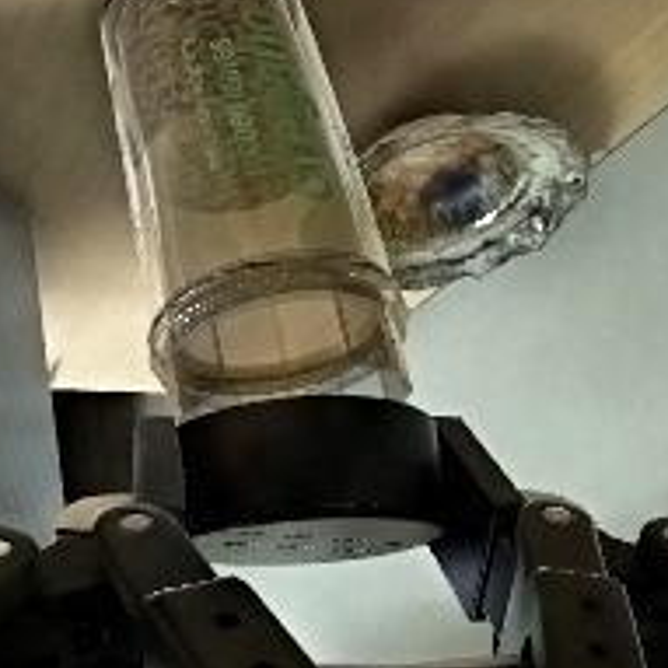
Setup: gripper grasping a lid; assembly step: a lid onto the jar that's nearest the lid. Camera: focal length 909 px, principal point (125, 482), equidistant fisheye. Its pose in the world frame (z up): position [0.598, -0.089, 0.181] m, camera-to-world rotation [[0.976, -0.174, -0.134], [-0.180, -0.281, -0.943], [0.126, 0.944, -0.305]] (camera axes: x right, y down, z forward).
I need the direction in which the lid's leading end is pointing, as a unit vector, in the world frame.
[0.11, 0.05, -0.99]
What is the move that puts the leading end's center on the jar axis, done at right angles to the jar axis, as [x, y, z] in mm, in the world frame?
[-0.2, 4.0, 0.0]
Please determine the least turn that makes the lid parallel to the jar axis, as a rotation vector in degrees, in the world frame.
[-3, 6, 0]
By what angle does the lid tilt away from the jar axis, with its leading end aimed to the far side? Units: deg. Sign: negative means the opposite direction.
-3
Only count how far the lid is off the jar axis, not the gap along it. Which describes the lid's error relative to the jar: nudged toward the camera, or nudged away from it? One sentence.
It's nudged away from the camera.
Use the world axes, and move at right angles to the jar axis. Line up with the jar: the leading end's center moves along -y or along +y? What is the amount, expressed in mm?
+y, 4 mm
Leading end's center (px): (299, 438)
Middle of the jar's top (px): (295, 413)
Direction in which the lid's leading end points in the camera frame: [-0.02, -0.97, 0.24]
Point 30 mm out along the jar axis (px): (326, 576)
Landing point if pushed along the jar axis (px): (296, 421)
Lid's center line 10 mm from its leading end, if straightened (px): (310, 490)
